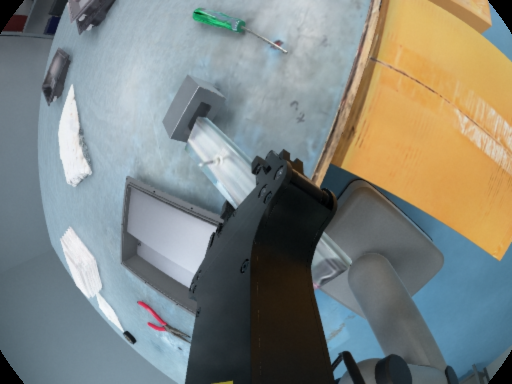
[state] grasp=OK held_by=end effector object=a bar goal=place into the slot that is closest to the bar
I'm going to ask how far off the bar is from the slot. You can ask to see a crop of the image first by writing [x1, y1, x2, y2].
[130, 90, 290, 250]
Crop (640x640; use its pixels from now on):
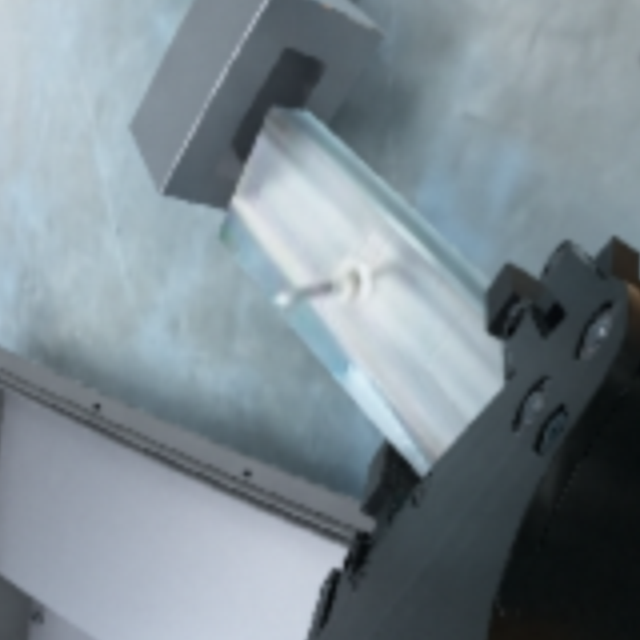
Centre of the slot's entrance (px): [269, 118]
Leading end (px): [260, 173]
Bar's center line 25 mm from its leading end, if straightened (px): [300, 234]
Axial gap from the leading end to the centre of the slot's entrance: 14.8 mm
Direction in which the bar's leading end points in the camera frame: [-0.64, -0.66, 0.39]
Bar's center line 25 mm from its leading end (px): [315, 232]

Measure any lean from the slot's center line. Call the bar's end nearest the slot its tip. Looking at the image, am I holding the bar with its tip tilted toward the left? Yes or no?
Yes

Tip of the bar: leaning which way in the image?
Left

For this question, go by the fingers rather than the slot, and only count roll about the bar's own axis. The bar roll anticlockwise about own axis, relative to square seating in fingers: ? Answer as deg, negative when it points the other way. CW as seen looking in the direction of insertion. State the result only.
6
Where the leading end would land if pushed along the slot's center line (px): [240, 142]
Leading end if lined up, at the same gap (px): [291, 148]

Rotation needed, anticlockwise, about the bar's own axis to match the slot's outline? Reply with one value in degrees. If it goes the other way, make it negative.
-6

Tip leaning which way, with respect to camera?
Toward the camera.

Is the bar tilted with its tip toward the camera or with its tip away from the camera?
It's tilted 5° with its tip toward the camera.
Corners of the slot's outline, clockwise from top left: [285, 46], [329, 64], [256, 185], [212, 173]
